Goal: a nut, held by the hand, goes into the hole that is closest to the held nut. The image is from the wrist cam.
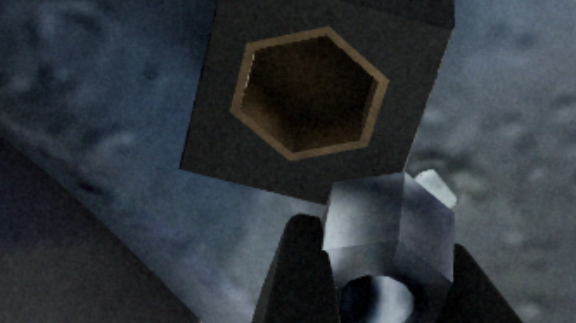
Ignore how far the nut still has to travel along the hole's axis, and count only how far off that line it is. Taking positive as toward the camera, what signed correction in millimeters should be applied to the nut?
+6.9 mm
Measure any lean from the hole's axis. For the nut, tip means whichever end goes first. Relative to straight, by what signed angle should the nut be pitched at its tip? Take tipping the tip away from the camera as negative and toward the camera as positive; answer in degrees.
-6°
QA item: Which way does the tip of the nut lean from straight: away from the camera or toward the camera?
The tip leans 6° toward the camera.
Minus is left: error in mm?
11.3 mm
